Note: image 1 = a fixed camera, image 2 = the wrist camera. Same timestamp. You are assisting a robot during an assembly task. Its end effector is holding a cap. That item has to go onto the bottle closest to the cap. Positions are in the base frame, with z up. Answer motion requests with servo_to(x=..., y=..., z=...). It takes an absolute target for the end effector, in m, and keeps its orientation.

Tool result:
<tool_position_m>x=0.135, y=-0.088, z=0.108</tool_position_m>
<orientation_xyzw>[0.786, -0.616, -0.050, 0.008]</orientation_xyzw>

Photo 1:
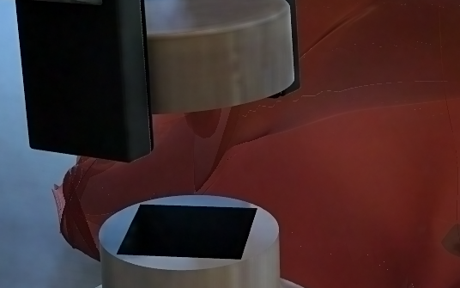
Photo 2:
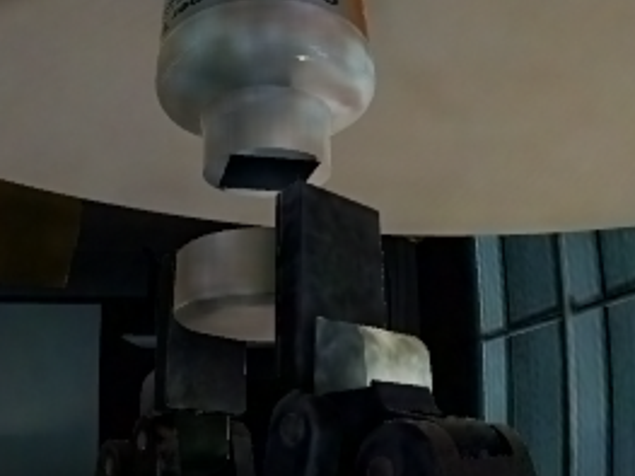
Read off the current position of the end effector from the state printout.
x=0.135, y=-0.088, z=0.108
